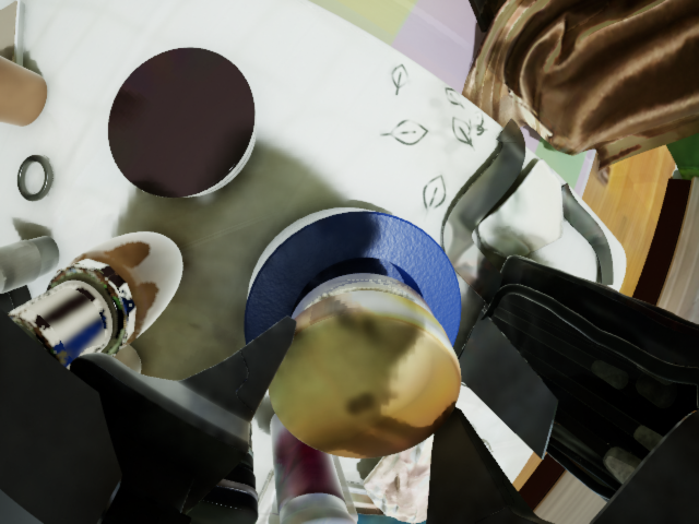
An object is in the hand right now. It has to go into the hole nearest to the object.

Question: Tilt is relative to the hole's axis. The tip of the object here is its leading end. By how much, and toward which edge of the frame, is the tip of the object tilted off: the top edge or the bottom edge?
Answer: 7° toward the top edge

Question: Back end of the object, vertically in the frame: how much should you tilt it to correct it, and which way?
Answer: 7°, up

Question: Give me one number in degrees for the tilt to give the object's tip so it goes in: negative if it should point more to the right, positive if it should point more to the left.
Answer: +13°

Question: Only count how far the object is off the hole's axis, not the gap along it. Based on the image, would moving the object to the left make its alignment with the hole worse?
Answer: Yes
